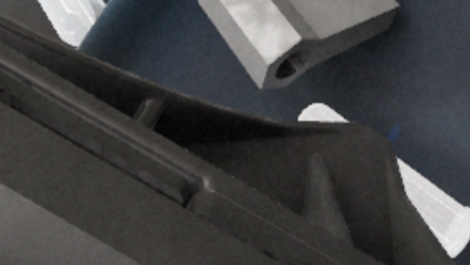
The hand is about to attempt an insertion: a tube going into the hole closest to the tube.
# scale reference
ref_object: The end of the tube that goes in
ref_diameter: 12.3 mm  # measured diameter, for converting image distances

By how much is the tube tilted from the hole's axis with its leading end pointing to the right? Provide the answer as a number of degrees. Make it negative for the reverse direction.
-17
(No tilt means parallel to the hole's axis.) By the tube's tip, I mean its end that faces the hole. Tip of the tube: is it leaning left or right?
Left.
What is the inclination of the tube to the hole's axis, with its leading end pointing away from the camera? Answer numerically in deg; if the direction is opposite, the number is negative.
-17
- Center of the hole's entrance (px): [292, 64]
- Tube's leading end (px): [301, 113]
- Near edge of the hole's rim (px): [287, 57]
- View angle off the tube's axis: 88°
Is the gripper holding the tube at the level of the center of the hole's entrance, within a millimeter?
No
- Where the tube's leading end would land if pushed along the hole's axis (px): [275, 78]
